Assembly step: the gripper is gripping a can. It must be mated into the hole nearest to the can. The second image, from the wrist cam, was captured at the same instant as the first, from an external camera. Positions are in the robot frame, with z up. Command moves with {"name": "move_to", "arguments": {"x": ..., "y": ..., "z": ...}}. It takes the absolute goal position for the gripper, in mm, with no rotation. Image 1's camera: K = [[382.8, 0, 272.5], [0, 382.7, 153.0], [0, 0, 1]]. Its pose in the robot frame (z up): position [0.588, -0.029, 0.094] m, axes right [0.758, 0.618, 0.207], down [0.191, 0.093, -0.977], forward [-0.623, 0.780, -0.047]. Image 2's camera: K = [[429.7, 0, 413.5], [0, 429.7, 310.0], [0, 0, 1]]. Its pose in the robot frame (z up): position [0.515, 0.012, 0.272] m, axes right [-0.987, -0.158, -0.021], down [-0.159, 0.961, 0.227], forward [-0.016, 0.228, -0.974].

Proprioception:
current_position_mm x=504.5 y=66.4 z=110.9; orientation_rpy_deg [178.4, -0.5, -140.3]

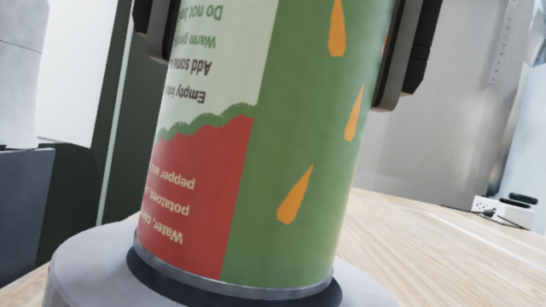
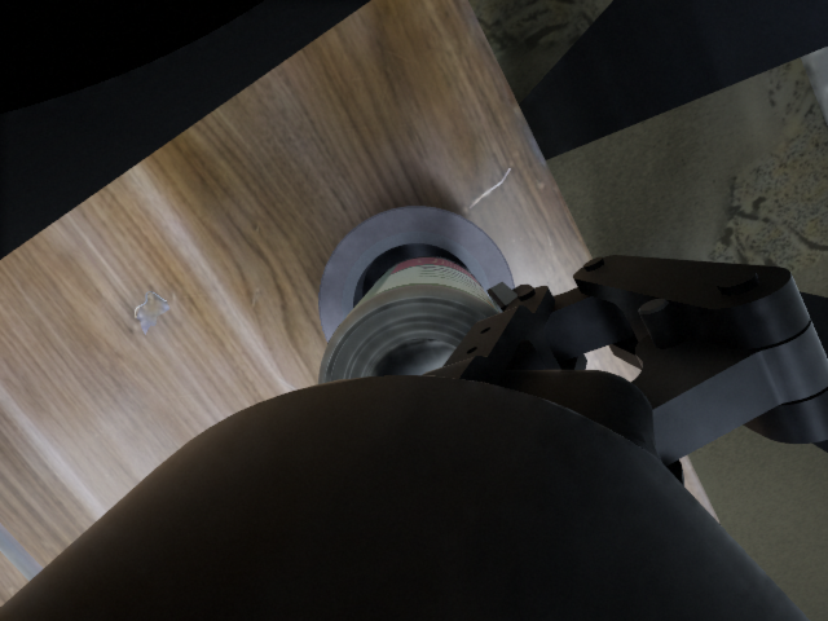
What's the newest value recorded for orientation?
[178.4, -0.5, -140.3]
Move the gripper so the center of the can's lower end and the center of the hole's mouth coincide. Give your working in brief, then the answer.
Now at x=504.5 y=66.4 z=110.9
Move by x=6.2 y=-4.5 z=-2.2
x: 504.5 + 6.2 = 510.7
y: 66.4 - 4.5 = 61.9
z: 110.9 - 2.2 = 108.7
Final answer: {"name": "move_to", "arguments": {"x": 510.7, "y": 61.9, "z": 108.7}}
